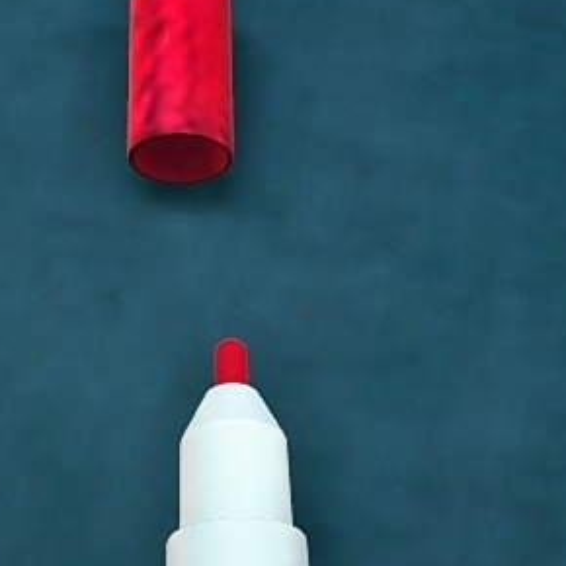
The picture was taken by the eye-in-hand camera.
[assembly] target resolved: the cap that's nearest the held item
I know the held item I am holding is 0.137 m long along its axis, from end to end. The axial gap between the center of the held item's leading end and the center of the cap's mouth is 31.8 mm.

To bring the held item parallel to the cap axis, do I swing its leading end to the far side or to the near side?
Near side
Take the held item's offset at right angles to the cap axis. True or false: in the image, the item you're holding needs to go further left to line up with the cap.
True
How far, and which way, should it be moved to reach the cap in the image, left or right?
6 mm left
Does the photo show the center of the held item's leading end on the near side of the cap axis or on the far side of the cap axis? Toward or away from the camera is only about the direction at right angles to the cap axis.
Near side
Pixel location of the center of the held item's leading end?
(230, 342)
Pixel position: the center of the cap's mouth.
(180, 160)
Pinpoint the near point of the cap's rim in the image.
(179, 137)
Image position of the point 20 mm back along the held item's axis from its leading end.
(235, 504)
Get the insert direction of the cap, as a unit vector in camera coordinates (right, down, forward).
[-0.02, -0.89, 0.45]
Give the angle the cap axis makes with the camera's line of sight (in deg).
61°
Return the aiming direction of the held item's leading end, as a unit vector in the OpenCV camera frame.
[-0.02, -0.77, 0.64]
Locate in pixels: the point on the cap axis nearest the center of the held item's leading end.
(181, 372)
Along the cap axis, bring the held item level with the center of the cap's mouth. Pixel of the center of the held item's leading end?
(224, 116)
